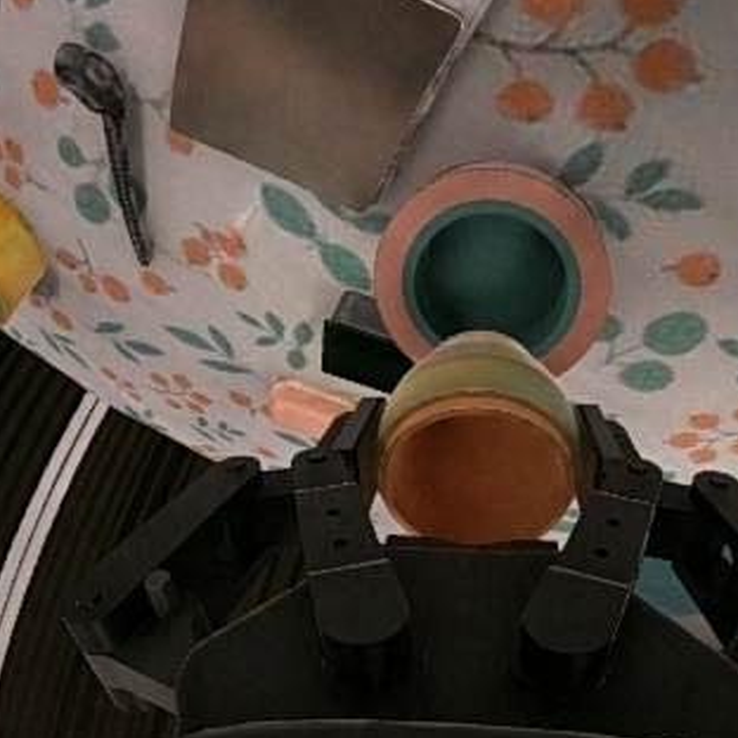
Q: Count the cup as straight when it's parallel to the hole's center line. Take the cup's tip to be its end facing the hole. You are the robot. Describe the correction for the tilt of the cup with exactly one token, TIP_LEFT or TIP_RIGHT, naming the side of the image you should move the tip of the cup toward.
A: TIP_RIGHT

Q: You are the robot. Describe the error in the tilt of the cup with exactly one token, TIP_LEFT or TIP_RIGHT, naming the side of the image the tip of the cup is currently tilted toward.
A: TIP_LEFT

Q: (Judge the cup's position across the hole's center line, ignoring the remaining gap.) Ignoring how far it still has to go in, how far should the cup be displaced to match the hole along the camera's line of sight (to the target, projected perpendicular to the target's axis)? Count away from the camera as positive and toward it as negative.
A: -24 mm
